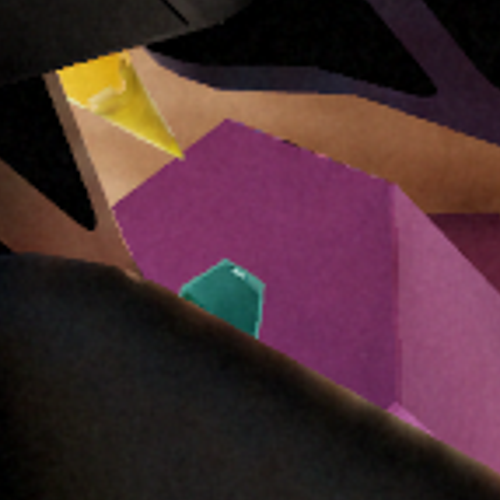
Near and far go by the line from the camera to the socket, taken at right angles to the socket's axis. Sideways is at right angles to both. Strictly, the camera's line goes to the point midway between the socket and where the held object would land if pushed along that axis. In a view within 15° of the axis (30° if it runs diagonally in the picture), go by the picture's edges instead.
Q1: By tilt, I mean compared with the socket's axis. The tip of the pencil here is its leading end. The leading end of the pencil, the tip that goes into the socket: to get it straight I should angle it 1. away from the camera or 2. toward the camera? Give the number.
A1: 1
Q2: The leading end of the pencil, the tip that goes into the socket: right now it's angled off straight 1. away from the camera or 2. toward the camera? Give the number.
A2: 2
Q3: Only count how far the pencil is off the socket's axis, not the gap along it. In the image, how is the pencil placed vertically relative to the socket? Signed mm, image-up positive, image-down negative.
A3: +9.4 mm
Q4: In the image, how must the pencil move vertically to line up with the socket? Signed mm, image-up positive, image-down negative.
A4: -9.4 mm
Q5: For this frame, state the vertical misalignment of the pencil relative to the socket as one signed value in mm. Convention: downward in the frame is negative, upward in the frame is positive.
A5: +9.4 mm
